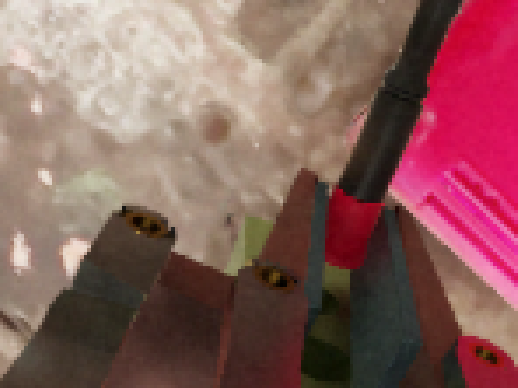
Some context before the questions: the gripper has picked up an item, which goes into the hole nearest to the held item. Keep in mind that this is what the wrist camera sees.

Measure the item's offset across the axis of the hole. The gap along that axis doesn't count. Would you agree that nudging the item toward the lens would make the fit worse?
No
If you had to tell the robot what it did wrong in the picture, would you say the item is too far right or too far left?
I'd say it's too far right.
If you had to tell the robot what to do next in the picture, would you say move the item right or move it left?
I'd say move it left.
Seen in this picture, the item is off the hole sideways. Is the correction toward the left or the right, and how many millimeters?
Toward the left, 1.6 mm
